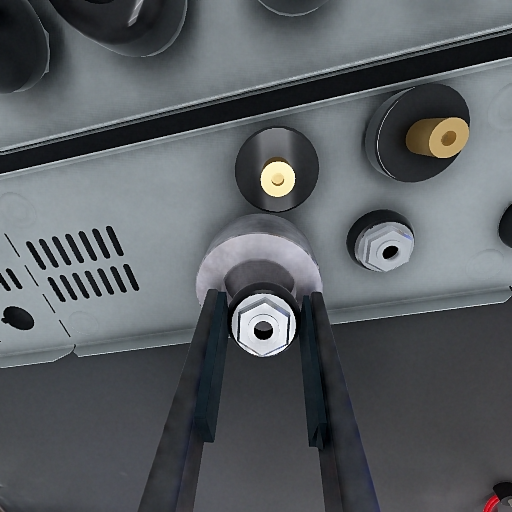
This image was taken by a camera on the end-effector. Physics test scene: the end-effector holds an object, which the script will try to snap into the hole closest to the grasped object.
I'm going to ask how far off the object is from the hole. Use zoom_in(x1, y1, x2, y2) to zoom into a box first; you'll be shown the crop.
zoom_in(190, 230, 330, 370)
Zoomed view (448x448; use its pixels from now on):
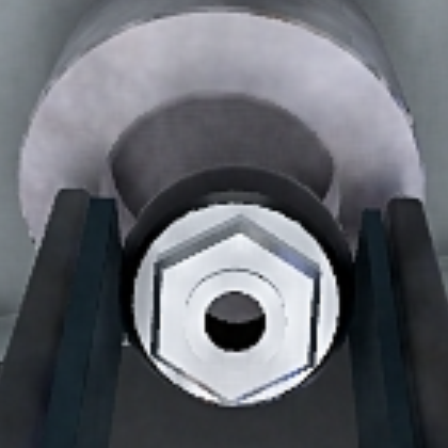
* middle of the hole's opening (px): (219, 199)
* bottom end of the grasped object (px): (236, 278)
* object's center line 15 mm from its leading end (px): (235, 321)
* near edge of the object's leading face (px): (241, 163)
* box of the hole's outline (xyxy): [100, 92, 338, 294]
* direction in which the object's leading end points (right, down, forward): [0.04, -0.09, 1.00]
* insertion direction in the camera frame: [0.04, -0.43, 0.90]
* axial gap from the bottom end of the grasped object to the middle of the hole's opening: 8.7 mm
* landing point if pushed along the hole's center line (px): (237, 238)
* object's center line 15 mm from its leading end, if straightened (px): (233, 363)
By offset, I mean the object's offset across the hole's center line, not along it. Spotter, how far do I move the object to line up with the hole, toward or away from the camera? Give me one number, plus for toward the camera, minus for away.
+6.1 mm
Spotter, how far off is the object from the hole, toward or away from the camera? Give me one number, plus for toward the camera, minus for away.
-6.1 mm
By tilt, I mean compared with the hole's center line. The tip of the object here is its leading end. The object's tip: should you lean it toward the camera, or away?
toward
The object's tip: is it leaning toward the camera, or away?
away
